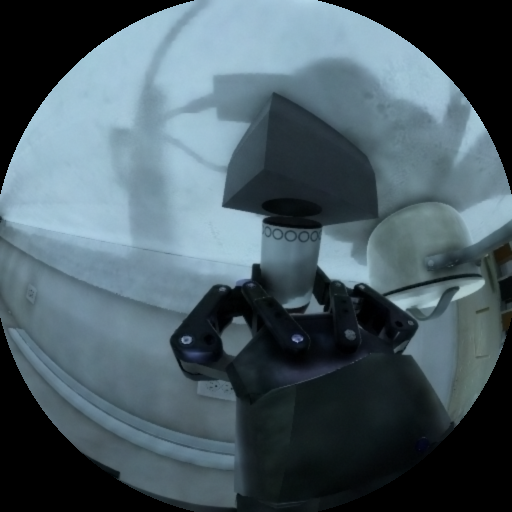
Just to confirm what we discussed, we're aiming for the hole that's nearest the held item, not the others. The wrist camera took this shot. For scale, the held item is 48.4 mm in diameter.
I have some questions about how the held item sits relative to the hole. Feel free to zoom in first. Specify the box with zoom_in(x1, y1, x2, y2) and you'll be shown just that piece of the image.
zoom_in(210, 160, 410, 360)
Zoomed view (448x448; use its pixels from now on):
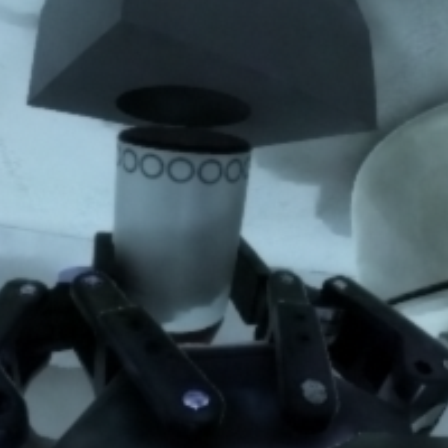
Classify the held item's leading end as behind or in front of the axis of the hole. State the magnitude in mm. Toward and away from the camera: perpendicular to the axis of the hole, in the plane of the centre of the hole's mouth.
Unclear from this view: somewhere between 6.0 mm in front and 6.0 mm behind. A closer look or another angle would help.
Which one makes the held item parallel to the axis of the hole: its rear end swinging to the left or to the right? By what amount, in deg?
right, 1°
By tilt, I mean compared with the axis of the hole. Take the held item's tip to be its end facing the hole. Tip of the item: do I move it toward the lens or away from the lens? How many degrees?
Away from the lens, 21°
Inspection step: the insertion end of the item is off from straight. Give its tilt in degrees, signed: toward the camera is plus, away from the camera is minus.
21°
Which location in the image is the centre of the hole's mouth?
(183, 109)
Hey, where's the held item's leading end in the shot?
(185, 135)
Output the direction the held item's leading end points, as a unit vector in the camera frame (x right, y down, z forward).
[0.03, -0.94, -0.34]
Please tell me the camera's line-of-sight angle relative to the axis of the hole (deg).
73°
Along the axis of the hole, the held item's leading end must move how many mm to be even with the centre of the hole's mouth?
10.3 mm
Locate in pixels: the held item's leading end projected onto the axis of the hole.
(181, 136)
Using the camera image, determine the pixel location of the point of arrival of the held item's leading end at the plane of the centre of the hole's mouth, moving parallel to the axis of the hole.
(186, 107)
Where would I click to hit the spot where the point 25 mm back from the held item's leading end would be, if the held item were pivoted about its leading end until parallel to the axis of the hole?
(180, 204)
